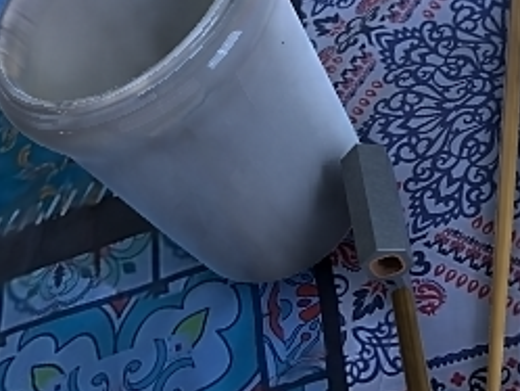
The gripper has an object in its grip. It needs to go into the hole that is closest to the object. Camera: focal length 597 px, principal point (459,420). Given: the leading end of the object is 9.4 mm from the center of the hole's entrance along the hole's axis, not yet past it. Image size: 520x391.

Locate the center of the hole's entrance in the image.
(387,266)

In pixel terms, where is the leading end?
(401,294)

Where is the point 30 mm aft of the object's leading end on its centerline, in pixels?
(414,364)

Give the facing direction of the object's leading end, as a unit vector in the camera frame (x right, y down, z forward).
[-0.18, -0.84, 0.52]

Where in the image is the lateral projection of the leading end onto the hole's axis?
(392,289)

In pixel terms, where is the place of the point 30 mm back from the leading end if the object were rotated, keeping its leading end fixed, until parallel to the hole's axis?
(418,373)

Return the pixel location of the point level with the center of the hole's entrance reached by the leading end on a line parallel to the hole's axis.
(396,270)

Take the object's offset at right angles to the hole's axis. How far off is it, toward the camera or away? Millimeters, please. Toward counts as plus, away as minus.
-3 mm

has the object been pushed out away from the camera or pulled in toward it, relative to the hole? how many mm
pushed out away from the camera, 3 mm

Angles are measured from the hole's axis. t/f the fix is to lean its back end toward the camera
false

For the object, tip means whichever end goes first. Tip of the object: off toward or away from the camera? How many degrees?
Away, 11°

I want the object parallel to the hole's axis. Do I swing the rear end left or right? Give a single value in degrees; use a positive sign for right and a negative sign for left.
1
